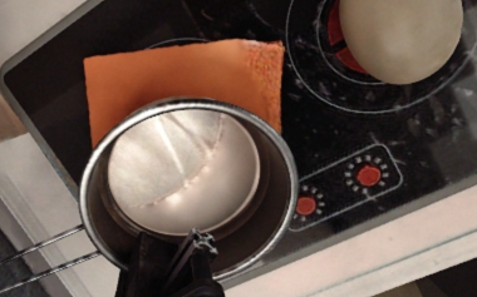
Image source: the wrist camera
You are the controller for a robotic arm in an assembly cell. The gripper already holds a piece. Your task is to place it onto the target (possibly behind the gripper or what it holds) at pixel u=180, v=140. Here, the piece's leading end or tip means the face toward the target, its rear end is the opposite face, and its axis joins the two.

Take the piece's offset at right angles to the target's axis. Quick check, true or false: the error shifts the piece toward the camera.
False
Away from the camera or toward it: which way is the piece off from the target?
away
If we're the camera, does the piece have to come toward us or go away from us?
toward us
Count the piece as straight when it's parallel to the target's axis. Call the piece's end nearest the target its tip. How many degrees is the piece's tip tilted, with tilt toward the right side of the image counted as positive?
-11°
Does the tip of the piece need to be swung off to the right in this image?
Yes.
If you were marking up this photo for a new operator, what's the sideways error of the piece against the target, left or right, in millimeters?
Right, 6 mm
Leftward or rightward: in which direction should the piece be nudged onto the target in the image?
Leftward
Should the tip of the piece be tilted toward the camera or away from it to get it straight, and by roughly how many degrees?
Away from the camera, 8°
